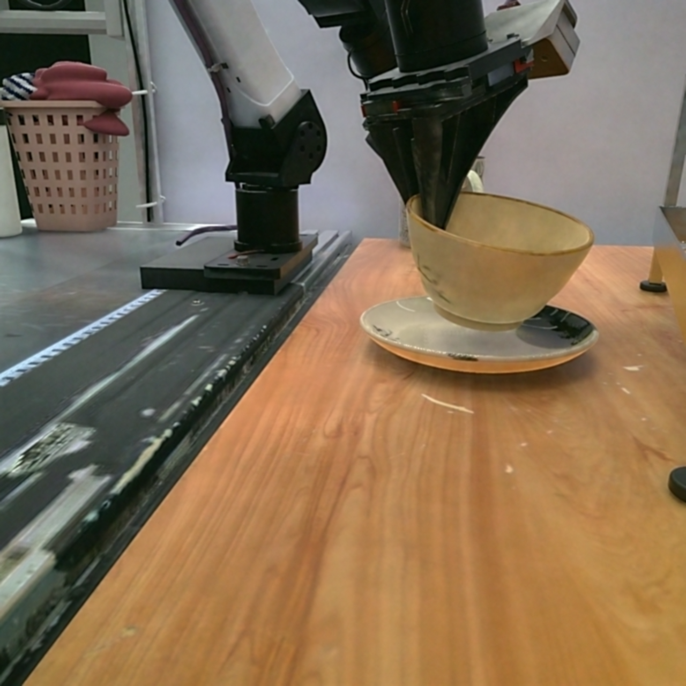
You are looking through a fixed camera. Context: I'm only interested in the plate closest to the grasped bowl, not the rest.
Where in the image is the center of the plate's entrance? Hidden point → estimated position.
(475, 322)
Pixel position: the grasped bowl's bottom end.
(477, 311)
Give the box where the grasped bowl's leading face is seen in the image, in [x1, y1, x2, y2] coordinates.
[432, 293, 523, 332]
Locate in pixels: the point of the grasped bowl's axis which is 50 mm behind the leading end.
(493, 238)
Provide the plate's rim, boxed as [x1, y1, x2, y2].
[367, 295, 590, 358]
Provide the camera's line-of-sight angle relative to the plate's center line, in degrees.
74.0°
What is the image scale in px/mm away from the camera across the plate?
0.4
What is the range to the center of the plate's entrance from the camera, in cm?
42.7 cm
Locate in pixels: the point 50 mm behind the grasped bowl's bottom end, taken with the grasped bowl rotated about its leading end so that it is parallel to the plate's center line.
(483, 234)
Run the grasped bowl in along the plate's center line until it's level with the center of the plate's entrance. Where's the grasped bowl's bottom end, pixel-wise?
(476, 322)
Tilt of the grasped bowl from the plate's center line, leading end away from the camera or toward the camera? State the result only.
Away
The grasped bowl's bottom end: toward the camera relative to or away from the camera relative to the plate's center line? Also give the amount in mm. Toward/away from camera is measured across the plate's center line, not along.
Can't tell exactly from this view: somewhere between 5.0 mm toward and 6.0 mm away. I'd look again from closer, or from another side.
